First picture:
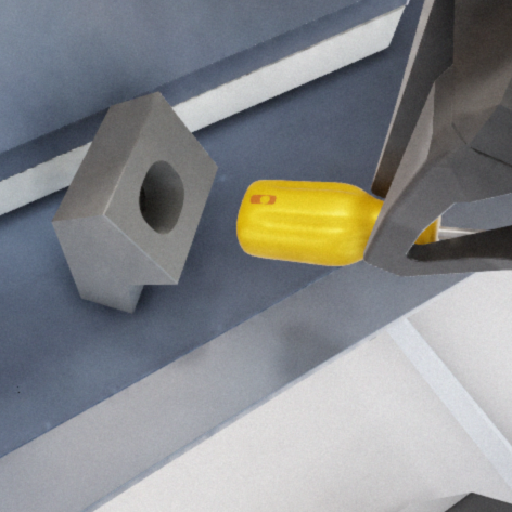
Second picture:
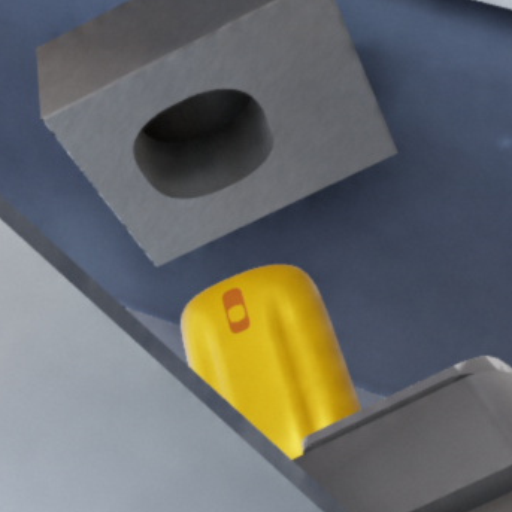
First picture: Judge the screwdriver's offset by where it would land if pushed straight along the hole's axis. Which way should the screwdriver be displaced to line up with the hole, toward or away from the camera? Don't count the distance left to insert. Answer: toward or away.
toward
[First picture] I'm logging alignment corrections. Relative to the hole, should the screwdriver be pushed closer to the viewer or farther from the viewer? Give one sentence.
It should be pushed closer to the viewer.
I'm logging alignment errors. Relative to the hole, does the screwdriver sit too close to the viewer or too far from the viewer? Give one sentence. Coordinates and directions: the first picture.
It sits too far from the viewer.
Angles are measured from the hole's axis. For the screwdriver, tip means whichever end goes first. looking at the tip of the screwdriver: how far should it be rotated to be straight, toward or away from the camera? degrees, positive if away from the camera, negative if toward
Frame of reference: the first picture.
+8°
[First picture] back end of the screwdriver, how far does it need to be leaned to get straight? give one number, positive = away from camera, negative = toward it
-8°
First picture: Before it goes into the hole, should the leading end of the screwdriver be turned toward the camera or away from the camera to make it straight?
away
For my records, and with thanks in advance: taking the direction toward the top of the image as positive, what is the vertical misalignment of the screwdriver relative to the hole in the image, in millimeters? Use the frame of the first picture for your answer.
-11 mm
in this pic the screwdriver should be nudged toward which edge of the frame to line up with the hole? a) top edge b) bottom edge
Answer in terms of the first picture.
a
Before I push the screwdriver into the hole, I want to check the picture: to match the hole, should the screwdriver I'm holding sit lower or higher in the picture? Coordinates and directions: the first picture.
higher
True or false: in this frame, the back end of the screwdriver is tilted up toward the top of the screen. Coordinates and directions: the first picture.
False
